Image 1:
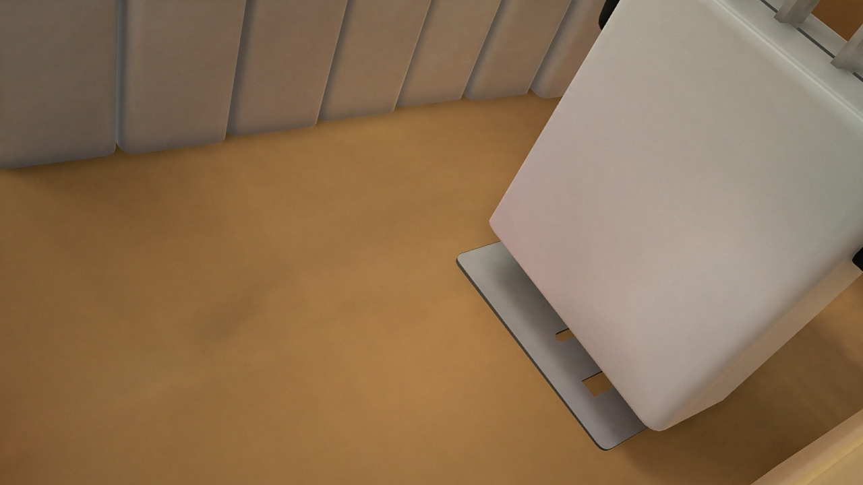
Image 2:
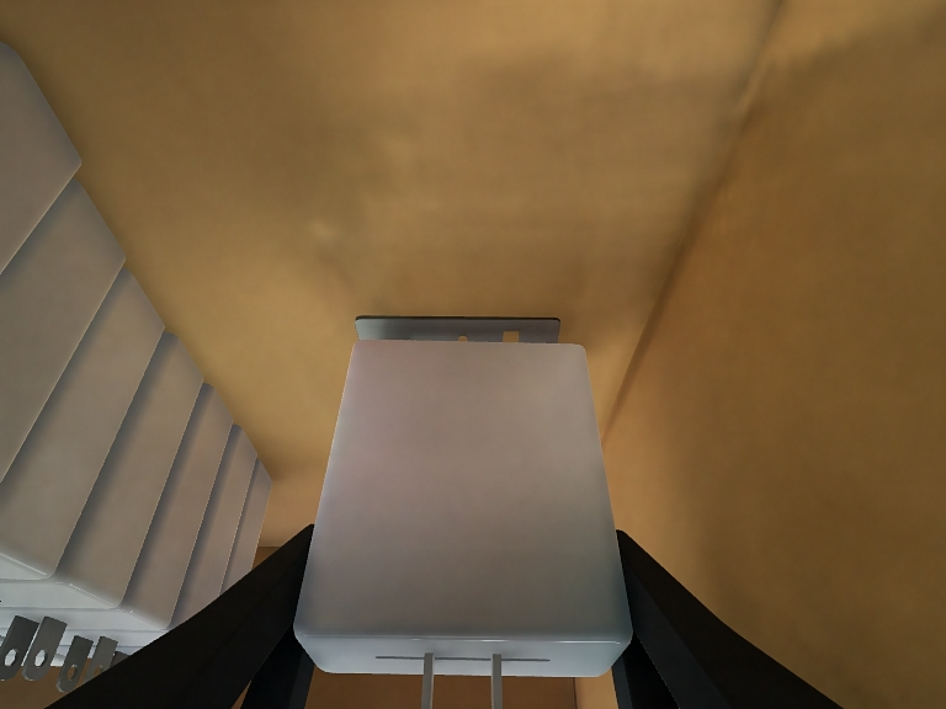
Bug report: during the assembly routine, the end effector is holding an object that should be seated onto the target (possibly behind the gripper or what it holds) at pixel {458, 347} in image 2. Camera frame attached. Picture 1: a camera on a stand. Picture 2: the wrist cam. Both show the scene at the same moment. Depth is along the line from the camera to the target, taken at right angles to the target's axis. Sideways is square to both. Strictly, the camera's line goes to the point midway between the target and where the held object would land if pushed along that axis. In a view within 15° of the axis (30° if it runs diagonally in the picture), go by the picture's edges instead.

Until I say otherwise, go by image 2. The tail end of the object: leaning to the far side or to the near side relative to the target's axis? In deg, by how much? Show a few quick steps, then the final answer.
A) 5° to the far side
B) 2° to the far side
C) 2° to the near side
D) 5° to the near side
Leading end at (468, 376)
50 mm back along its center line: (464, 586)
If it were straight, that would be at (464, 593)
The difference has a component of 6.3 px to the near side
At about 1.42 px/mm, that's 6.3 / 1.42 = 4.4 mm
Its tail end leans asin(4.4 / 50) = 5° that way, so its leading end points to the far side
Answer: D
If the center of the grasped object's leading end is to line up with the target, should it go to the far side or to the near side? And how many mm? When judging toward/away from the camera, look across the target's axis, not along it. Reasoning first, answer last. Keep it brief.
Image 2: leading end at (468, 376), target at (458, 347)
Image 1: leading end at (603, 304), target at (562, 329)
Let g be the gap along the axis, d the offset away from image 2's camera, and s the offset to the right in image 2
s ≈ 2.8 mm
In image 2 it looks 7.0 mm out along the axis: 0.79 g + 0.61 d - 0.01 s = 7.0
In image 1 it looks 8.8 mm out along the axis: 0.72 g - 0.63 d - 0.29 s = 8.8
Solving: g = 11.0 mm, d = -2.7 mm
Answer: far side, 2.7 mm
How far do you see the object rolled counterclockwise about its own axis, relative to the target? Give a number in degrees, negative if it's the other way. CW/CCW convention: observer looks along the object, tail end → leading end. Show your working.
Across its leading end, its midline runs from (358, 374) to (578, 379)
Matched to the target, that would run from (359, 376) to (578, 377)
So it's rolled about 1° clockwise
Answer: -1
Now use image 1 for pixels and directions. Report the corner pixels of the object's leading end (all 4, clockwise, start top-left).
(482, 219), (566, 203), (731, 396), (652, 436)
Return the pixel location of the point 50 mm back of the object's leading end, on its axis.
(763, 106)
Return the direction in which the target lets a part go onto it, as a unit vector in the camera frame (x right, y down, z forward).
[-0.30, 0.66, 0.69]
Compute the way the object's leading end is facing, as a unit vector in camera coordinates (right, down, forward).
[-0.37, 0.68, 0.64]
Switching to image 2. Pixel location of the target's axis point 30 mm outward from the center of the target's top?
(454, 452)
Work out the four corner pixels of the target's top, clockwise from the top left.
(351, 318), (562, 319), (552, 374), (367, 373)
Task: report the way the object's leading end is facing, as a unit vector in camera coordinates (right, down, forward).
[0.01, -0.74, 0.67]
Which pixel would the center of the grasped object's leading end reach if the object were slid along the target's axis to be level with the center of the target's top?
(469, 341)
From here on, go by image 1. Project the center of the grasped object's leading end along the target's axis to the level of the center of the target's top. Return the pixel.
(579, 336)
